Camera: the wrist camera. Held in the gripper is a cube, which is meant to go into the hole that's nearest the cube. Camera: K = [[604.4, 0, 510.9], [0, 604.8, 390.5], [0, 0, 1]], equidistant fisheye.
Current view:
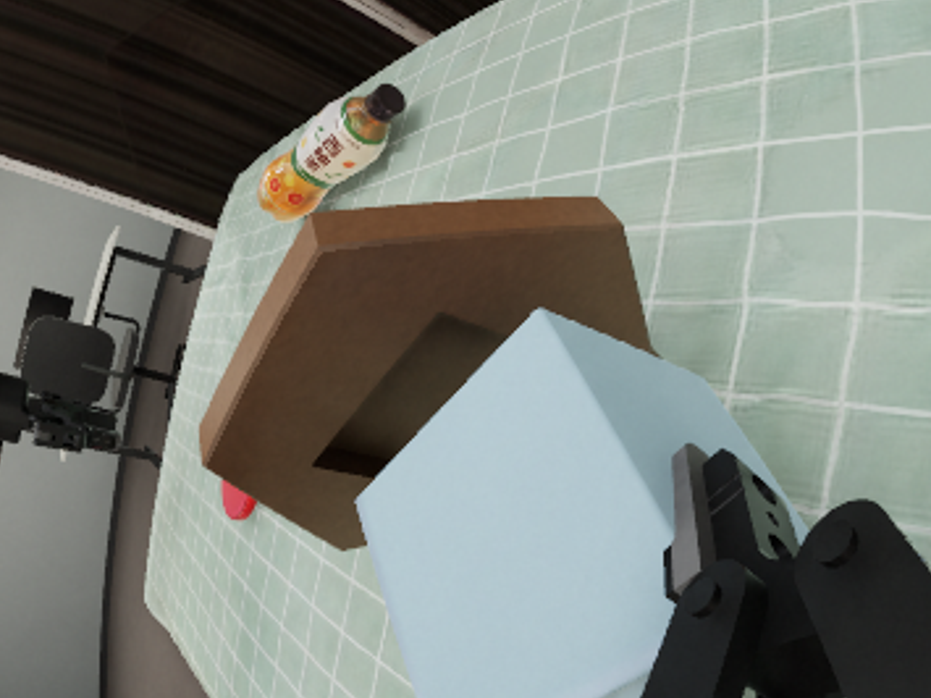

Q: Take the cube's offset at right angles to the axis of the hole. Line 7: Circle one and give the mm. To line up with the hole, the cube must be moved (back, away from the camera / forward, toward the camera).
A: Back, away from the camera, 26.5 mm

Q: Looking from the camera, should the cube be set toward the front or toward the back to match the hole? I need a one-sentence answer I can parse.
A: It should be set toward the back.

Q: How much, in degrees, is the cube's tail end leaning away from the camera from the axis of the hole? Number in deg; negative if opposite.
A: 1

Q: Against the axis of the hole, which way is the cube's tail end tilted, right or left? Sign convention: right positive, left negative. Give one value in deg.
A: -1

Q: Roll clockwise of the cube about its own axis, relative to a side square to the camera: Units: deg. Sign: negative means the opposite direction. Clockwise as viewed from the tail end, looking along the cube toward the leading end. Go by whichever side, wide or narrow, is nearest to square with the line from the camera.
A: -34

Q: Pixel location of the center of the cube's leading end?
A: (535, 440)

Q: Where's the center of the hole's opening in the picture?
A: (454, 420)

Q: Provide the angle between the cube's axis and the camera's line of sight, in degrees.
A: 60 degrees

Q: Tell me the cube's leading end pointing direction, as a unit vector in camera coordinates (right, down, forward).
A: [-0.36, -0.73, 0.58]

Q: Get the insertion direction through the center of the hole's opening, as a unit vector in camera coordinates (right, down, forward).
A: [-0.37, -0.71, 0.60]

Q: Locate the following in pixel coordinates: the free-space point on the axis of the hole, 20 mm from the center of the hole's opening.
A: (475, 468)

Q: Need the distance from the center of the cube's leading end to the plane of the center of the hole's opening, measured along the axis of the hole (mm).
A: 36.2 mm

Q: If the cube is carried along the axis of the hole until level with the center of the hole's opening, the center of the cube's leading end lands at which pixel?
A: (486, 345)

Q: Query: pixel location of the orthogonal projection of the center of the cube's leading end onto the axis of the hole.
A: (494, 512)

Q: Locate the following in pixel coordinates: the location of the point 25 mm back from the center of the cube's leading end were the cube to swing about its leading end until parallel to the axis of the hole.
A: (577, 520)
